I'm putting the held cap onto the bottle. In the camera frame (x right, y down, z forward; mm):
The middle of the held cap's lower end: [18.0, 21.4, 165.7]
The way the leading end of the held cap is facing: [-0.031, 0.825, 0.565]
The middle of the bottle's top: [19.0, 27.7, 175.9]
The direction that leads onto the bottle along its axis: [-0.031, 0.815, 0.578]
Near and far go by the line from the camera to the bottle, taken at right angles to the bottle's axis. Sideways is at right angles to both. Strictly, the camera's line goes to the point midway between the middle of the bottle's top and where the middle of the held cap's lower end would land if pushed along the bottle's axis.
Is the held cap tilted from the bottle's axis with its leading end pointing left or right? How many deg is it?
0°
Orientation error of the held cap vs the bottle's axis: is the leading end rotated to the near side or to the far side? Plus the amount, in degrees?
near side, 1°
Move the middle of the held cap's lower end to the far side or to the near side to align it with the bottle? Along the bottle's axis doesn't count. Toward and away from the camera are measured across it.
far side
